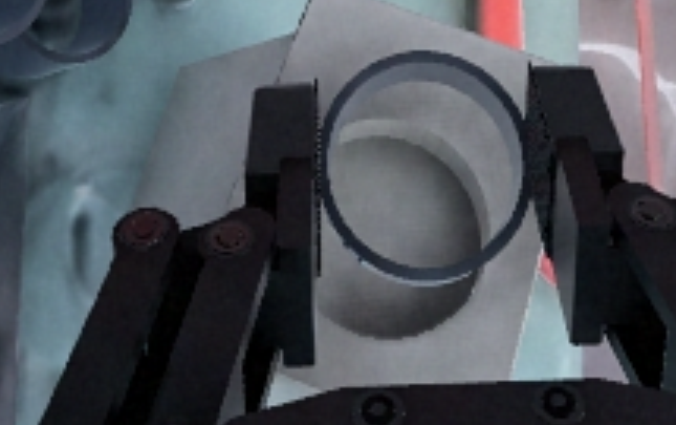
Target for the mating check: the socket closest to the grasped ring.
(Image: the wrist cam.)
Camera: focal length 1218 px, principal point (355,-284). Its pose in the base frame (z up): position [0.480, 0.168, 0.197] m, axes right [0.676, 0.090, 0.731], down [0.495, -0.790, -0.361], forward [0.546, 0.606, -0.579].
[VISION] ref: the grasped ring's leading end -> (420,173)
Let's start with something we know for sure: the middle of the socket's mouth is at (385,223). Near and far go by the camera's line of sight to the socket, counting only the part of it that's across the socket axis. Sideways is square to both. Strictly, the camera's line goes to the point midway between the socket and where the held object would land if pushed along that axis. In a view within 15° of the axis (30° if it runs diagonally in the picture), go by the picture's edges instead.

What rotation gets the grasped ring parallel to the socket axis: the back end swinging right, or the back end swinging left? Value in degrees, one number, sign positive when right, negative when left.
1
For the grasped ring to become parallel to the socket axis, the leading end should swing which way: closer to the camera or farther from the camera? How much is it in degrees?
Closer, 11 degrees
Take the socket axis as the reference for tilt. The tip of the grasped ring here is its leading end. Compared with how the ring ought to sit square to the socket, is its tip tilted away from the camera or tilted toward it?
Away from the camera
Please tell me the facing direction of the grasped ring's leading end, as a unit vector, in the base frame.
[0.72, 0.18, -0.67]
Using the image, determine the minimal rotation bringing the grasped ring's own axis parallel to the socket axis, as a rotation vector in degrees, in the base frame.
[-8, 4, -7]
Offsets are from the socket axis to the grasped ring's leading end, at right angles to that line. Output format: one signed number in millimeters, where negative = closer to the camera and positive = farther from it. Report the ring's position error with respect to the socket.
4
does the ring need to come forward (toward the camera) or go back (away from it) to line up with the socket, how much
forward, 4 mm
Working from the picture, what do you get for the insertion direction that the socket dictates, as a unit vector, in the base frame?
[0.68, 0.00, -0.73]
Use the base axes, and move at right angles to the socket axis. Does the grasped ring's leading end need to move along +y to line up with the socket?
No
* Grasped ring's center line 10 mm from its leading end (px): (423,165)
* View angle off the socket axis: 16 degrees
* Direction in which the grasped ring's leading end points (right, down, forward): [0.01, 0.45, 0.89]
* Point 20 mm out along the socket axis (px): (398,184)
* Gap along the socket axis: 14 mm
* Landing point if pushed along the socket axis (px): (410,201)
